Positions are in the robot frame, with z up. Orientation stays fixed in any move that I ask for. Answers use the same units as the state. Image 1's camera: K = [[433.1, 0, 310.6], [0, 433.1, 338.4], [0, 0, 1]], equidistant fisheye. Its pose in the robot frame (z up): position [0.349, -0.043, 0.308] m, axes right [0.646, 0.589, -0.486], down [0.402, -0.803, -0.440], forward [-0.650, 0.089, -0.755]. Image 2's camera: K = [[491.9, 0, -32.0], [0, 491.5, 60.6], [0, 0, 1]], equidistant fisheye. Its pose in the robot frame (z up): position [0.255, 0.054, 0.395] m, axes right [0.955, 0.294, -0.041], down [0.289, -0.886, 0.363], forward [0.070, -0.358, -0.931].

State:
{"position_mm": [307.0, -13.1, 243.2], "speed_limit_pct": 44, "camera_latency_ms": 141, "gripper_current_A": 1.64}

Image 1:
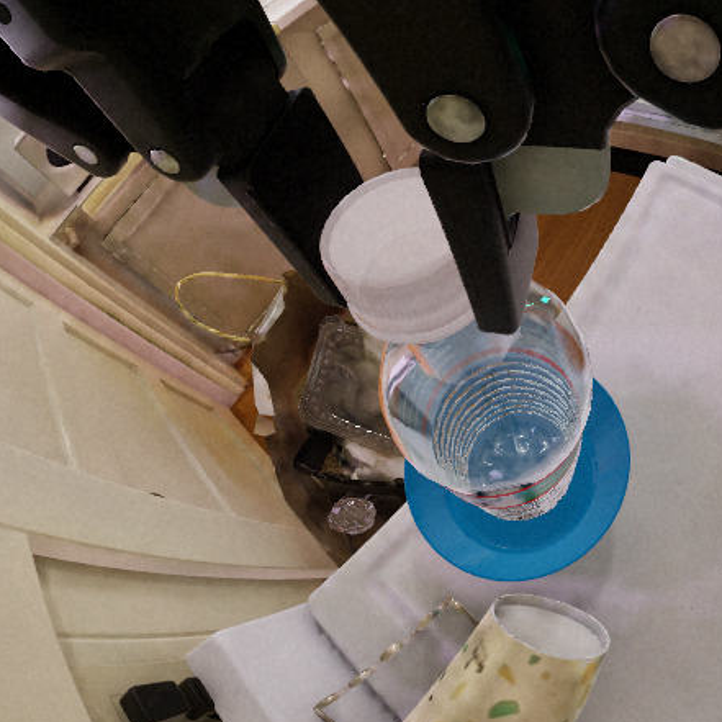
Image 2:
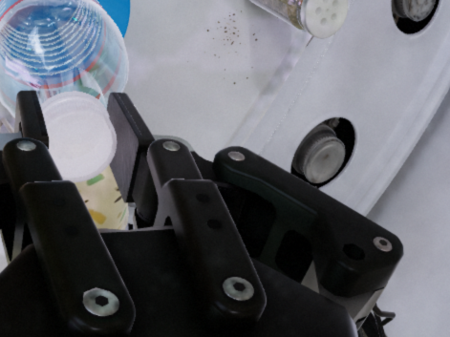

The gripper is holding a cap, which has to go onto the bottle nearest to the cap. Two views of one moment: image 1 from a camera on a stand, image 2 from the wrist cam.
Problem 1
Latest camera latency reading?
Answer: 141 ms
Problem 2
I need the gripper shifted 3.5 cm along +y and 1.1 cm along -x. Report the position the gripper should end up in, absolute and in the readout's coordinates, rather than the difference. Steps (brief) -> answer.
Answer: Now at [307.0, -13.1, 243.2]
Move by [-11.0, 35.0, 0.0]
x: 307.0 - 11.0 = 296.0
y: -13.1 + 35.0 = 21.9
z: 243.2 + 0.0 = 243.2
Answer: [296.0, 21.9, 243.2]
